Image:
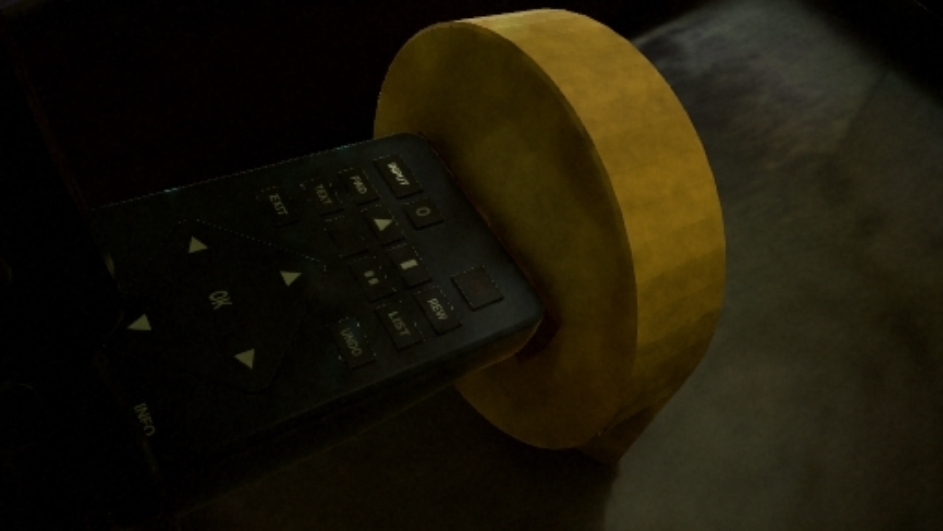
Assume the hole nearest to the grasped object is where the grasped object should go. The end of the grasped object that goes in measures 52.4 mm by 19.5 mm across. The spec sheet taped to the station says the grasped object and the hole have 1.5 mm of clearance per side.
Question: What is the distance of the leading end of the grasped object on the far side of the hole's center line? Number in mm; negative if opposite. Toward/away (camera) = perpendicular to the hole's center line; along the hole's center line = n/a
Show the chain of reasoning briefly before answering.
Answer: Leading end at [474, 240], hole at [472, 248]
Gap along the axis ≈ 1.5 mm
Pushed straight in, it lands at [480, 238]
Its miss has a component of 10.5 px towards the camera
Scale that way ≈ 2.4 px/mm
Offset = 10.5 / 2.4 = 4.4 mm
So: -4.4
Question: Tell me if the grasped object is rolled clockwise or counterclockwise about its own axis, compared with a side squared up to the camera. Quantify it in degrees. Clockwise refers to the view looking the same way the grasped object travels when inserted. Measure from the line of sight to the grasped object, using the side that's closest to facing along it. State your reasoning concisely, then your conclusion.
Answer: Across its leading end, its midline runs from [419, 162] to [538, 330]
Square to the camera, that would run from [436, 129] to [512, 348]
So it's rolled about 32° counterclockwise
So: 32° counterclockwise
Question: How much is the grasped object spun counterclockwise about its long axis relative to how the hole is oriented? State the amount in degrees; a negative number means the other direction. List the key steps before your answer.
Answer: Across its leading end, its midline runs from [419, 162] to [538, 330]
Matched to the hole, that would run from [419, 161] to [538, 330]
So it's rolled about 0°
So: 0
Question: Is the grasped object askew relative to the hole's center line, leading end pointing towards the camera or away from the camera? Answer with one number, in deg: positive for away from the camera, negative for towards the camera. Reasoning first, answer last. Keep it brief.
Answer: Leading end at [474, 240]
50 mm back along its center line: [236, 322]
If it were straight, that would be at [238, 320]
The difference has a component of 2.8 px away from the camera
At about 1.06 px/mm, that's 2.8 / 1.06 = 2.6 mm
Its tail end leans asin(2.6 / 50) = 3° that way, so its leading end points towards the camera
So: -3
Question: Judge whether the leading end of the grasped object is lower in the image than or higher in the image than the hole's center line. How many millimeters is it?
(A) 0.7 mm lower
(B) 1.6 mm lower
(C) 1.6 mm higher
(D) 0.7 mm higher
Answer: C
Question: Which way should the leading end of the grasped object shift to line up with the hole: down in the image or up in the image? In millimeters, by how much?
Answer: 1.6 mm down
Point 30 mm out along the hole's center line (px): [346, 291]
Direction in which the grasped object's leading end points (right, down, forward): [0.84, -0.31, 0.45]
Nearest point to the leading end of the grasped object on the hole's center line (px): [467, 250]
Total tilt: 3°
